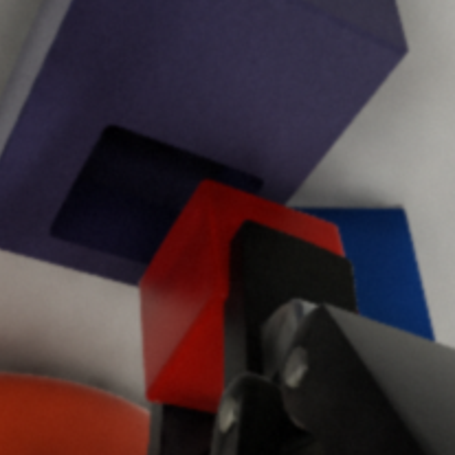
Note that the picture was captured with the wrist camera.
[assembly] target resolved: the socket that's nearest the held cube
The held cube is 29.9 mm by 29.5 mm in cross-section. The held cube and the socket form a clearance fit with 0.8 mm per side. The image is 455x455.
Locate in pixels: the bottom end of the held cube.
(236, 253)

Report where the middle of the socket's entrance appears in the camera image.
(154, 207)

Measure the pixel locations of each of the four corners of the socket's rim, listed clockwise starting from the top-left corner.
(107, 122), (267, 179), (192, 278), (44, 235)

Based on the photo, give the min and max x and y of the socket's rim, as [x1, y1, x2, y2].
[44, 122, 267, 278]

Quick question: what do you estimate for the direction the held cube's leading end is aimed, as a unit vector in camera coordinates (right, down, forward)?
[-0.17, -0.74, 0.66]

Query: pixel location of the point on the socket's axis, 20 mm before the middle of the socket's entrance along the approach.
(154, 291)

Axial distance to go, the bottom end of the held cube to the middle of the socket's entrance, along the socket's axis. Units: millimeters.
4.3 mm

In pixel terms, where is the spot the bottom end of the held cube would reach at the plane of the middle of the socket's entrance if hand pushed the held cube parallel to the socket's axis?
(235, 236)

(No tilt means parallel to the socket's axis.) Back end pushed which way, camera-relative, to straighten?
Away from the camera.

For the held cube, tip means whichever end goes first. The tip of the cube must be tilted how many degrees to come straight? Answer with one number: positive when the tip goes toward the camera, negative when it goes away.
+5.5°

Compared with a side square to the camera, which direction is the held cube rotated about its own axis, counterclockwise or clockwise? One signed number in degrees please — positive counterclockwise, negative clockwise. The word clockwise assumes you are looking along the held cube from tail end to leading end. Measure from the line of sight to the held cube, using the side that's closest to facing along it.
-33.9

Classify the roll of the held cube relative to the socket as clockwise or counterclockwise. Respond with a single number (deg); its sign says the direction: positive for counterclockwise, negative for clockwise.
-0.5

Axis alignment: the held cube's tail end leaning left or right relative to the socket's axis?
Right

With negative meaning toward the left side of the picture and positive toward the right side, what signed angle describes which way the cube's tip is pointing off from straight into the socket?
-2.7°

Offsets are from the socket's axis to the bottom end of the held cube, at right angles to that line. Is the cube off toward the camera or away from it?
away

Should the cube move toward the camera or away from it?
toward

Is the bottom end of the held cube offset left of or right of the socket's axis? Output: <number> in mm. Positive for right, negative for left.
15.3

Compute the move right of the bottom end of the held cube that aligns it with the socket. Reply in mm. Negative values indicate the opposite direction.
-15.3
